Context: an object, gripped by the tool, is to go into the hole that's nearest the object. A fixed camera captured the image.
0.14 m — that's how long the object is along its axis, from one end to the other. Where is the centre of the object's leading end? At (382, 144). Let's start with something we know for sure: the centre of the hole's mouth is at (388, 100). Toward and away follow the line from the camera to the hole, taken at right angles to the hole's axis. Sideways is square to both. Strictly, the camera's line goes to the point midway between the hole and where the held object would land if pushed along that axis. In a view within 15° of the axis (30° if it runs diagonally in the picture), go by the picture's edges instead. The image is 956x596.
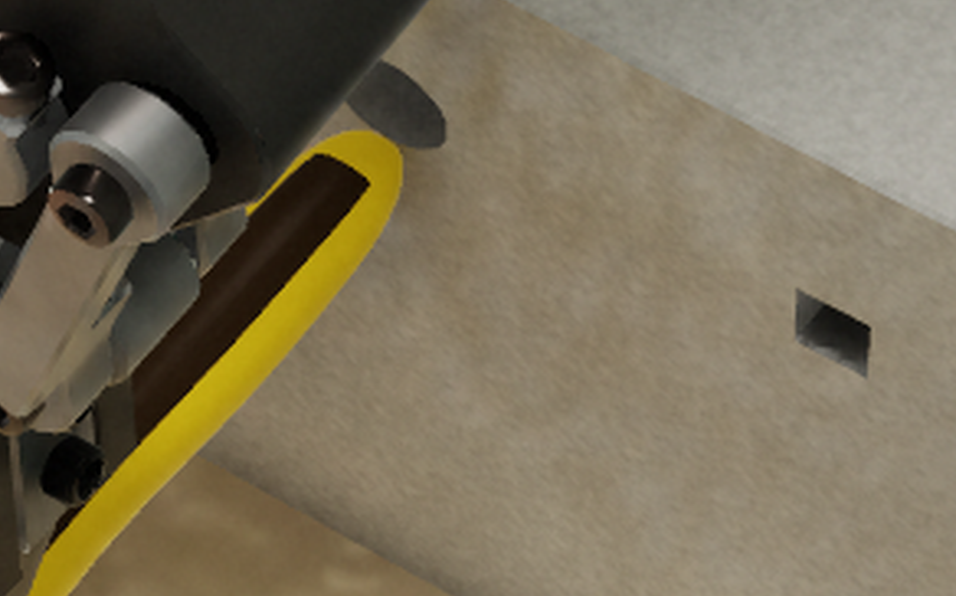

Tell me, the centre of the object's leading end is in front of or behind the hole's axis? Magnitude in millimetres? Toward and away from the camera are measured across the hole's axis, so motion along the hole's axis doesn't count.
4.6 mm behind
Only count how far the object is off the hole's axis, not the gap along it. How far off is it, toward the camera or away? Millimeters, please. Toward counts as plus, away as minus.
-4.6 mm
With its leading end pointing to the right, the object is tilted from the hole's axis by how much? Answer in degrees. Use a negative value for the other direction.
0.1
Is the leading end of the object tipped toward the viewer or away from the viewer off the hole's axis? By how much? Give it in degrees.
1.3° toward
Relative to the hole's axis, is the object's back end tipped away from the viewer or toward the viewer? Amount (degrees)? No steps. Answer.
1.3° away
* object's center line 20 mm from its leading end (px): (247, 297)
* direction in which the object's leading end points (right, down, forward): [0.60, -0.66, 0.45]
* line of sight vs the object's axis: 60.7°
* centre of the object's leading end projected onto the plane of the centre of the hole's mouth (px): (388, 137)
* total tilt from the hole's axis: 1.3°
